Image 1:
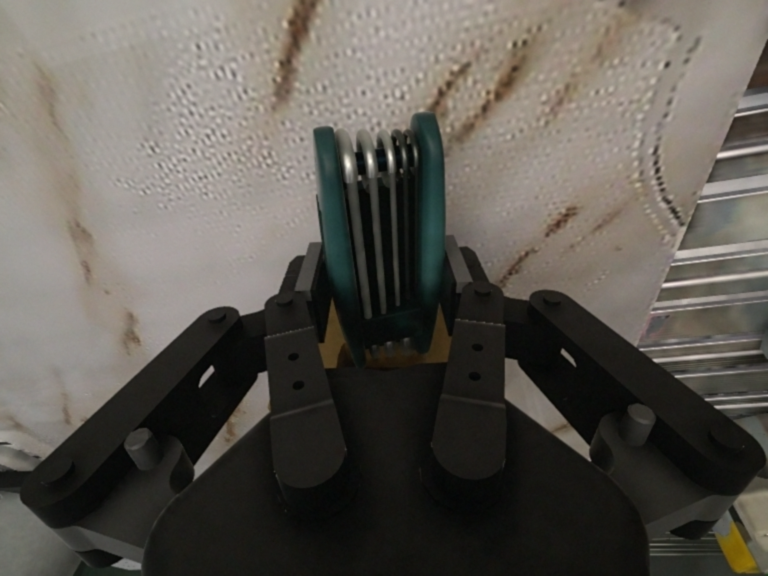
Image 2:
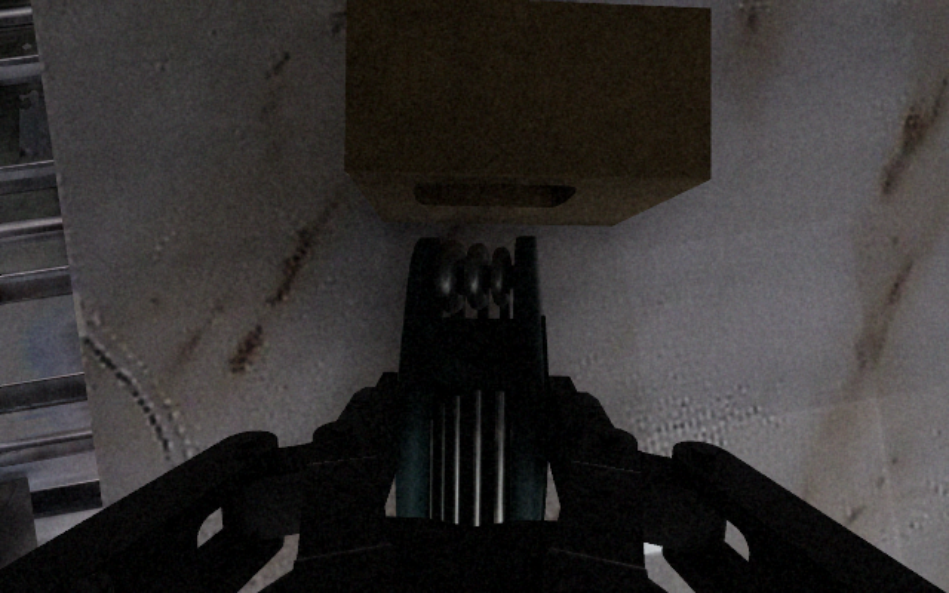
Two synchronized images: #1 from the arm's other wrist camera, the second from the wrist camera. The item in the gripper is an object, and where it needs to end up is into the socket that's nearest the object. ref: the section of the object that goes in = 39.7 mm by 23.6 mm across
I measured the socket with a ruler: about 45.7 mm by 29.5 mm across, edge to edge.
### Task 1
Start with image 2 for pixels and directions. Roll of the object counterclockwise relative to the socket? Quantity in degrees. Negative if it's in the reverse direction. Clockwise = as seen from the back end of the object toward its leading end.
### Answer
16

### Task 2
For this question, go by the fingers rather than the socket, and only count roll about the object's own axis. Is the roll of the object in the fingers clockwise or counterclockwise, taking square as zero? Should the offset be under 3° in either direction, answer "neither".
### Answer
Counterclockwise

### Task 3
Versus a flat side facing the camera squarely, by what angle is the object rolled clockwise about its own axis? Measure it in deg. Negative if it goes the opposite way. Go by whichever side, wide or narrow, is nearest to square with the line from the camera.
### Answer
-12
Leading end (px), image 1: (388, 351)
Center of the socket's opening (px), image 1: (381, 365)
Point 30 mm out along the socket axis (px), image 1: (377, 329)
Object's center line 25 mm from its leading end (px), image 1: (387, 318)
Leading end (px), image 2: (477, 237)
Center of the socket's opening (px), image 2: (492, 196)
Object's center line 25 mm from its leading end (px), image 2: (475, 323)
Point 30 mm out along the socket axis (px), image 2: (491, 299)
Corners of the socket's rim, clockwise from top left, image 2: (409, 182), (583, 186), (558, 207), (416, 204)
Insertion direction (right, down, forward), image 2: [0.01, -1.00, 0.02]
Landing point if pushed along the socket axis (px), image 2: (477, 196)
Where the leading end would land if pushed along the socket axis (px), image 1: (390, 364)

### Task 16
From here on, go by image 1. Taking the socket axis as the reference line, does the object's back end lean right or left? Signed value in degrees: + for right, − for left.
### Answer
1

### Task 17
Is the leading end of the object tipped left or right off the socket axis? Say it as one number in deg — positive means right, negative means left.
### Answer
-1

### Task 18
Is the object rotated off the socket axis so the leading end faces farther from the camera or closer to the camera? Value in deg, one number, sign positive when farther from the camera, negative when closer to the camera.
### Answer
1

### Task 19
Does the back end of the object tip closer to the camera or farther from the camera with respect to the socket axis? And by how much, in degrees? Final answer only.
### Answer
1° closer
